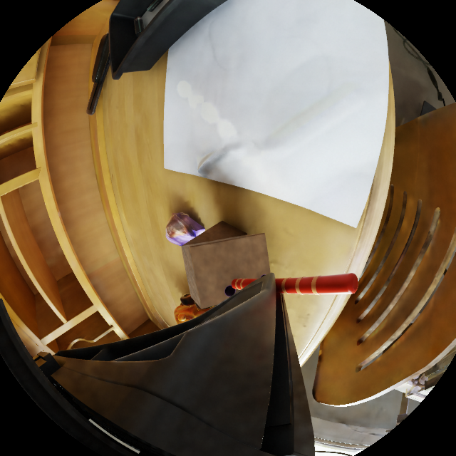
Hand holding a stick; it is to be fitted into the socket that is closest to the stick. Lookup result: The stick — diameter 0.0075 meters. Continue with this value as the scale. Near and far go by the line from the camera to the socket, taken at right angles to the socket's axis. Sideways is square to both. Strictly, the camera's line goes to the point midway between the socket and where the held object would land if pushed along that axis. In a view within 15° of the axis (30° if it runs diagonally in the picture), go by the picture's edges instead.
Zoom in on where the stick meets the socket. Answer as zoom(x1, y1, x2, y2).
zoom(170, 230, 270, 330)
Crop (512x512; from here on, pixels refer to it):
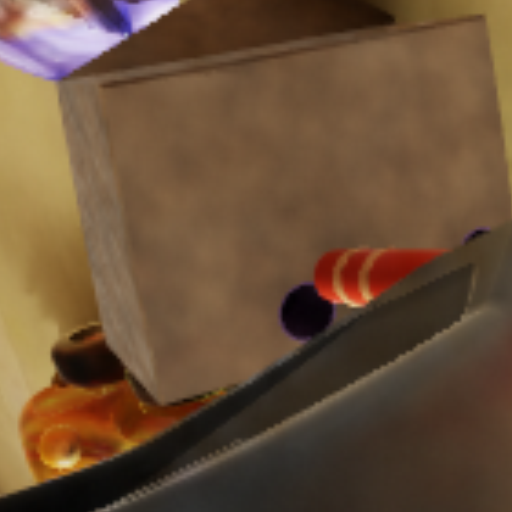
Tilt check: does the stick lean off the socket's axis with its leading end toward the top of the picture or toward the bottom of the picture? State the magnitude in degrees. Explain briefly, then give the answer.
Leading end at [333, 275]
10 mm back along its center line: [370, 277]
If it were straight, that would be at [369, 290]
The difference has a component of 11.7 px toward the top of the picture
At about 7.9 px/mm, that's 11.7 / 7.9 = 1.5 mm
Its rear end leans asin(1.5 / 10) = 9° that way, so its leading end points toward the bottom of the picture
Final answer: 9° down
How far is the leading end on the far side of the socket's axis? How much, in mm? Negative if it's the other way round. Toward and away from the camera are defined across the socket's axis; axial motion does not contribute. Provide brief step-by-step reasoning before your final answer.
Leading end at [333, 275], socket at [307, 311]
Gap along the axis ≈ 9.7 mm
Pushed straight in, it lands at [302, 262]
Its miss has a component of 25.9 px to the near side
Scale that way ≈ 6.07 px/mm
Offset = 25.9 / 6.07 = 4.3 mm
Final answer: -4.3
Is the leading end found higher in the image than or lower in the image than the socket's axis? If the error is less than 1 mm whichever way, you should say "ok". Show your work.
Leading end at [333, 275], socket at [307, 311]
Gap along the axis ≈ 9.7 mm
Pushed straight in, it lands at [302, 262]
Its miss has a component of 42.3 px toward the top of the picture
Scale that way ≈ 6.82 px/mm
Offset = 42.3 / 6.82 = 6.2 mm
Final answer: higher
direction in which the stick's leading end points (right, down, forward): [-0.43, 0.24, 0.87]
